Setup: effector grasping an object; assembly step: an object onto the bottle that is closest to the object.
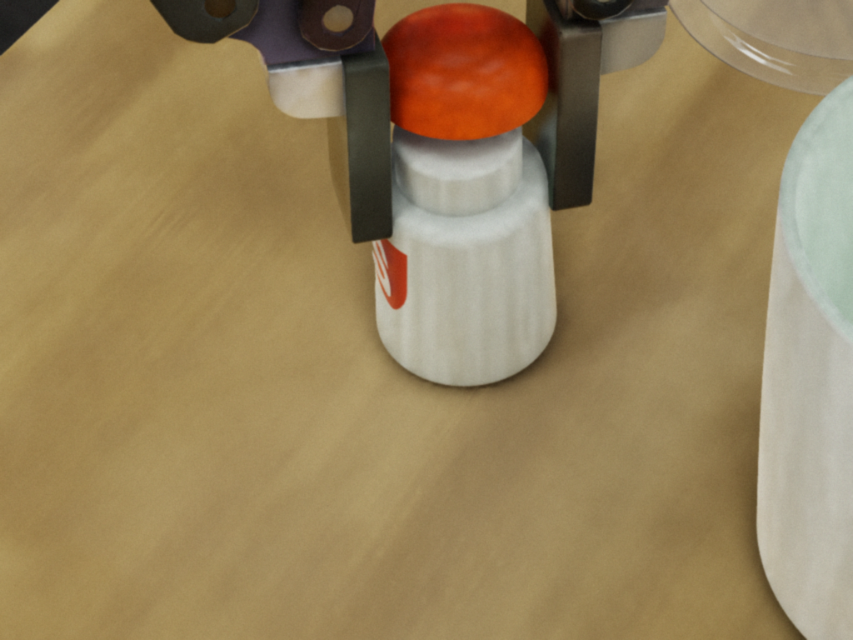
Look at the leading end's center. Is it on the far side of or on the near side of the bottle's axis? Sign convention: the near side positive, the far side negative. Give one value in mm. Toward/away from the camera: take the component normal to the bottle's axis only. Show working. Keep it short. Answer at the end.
Leading end at [459, 90], bottle at [456, 130]
Gap along the axis ≈ 4.6 mm
Pushed straight on, it lands at [460, 109]
Its miss has a component of 20.1 px to the far side
Scale that way ≈ 4.17 px/mm
Offset = 20.1 / 4.17 = 4.8 mm
So: -4.8
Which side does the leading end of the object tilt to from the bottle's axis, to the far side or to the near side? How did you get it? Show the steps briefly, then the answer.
If it were straight, the object would be seen about 46° from end-on
It's seen about 56° from end-on
Its top leans 56 - 46 = 10° to the far side, so its leading end points to the near side
So: near side
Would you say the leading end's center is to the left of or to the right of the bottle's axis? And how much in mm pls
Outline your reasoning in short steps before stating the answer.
Leading end at [459, 90], bottle at [456, 130]
Gap along the axis ≈ 4.6 mm
Pushed straight on, it lands at [460, 109]
Its miss has a component of 4.7 px right
Scale that way ≈ 5.89 px/mm
Offset = 4.7 / 5.89 = 0.8 mm
So: 0.8 mm right
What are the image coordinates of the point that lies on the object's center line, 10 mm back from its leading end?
[459, 39]
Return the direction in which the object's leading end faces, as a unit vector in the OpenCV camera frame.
[0.01, 0.74, 0.67]
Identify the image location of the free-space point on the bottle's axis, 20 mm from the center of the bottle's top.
[452, 41]
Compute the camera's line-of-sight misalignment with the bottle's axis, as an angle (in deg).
45
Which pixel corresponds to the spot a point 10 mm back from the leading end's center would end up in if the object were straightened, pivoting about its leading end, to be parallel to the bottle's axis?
[457, 45]
